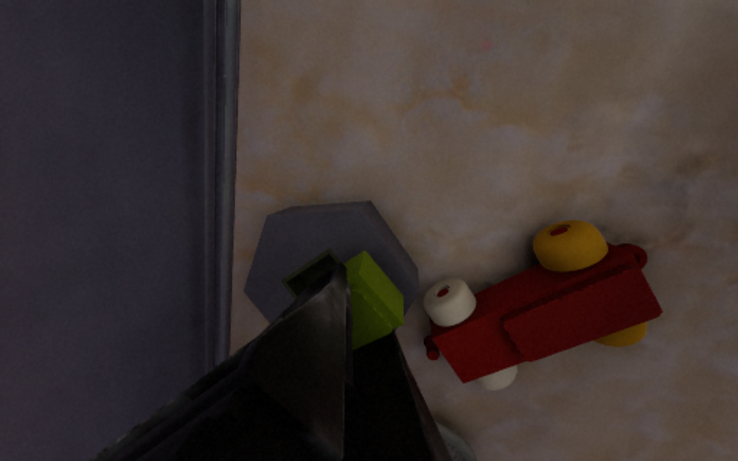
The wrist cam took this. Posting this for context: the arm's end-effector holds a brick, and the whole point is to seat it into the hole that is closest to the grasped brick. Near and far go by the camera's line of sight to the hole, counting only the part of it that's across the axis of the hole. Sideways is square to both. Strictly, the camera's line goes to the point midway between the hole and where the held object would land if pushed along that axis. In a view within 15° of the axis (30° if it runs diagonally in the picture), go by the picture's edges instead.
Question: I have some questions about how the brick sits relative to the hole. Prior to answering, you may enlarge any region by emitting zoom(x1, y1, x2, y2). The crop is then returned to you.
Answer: zoom(190, 140, 450, 400)
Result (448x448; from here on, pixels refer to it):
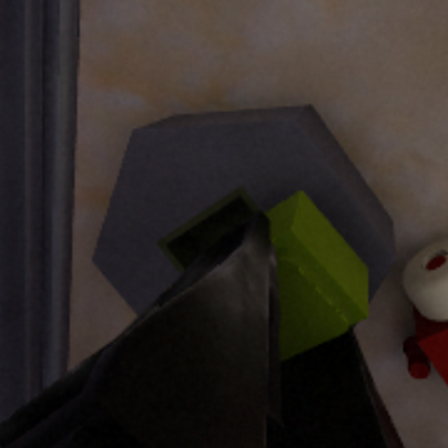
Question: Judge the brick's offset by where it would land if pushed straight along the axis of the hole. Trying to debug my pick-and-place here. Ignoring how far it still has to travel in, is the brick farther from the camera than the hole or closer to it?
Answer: Closer
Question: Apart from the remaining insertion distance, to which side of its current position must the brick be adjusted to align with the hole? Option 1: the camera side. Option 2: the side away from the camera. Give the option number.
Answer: 2
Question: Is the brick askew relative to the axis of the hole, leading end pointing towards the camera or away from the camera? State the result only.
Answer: towards
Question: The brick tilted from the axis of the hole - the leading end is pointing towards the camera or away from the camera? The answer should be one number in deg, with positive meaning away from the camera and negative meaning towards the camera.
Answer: -7
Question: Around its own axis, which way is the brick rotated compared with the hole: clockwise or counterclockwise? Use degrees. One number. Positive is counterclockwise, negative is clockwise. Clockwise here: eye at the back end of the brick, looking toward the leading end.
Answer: +1
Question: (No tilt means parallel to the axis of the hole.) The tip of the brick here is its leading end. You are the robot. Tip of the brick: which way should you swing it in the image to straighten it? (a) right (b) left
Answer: a
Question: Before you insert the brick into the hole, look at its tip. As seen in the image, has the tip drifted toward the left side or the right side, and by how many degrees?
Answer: The left side, 7 degrees
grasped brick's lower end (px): [292, 254]
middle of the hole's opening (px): [232, 260]
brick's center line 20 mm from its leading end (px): [280, 304]
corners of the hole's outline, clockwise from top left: [165, 244], [240, 195], [302, 277], [225, 320]
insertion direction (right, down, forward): [0.16, -0.26, 0.95]
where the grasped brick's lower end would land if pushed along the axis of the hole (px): [296, 245]
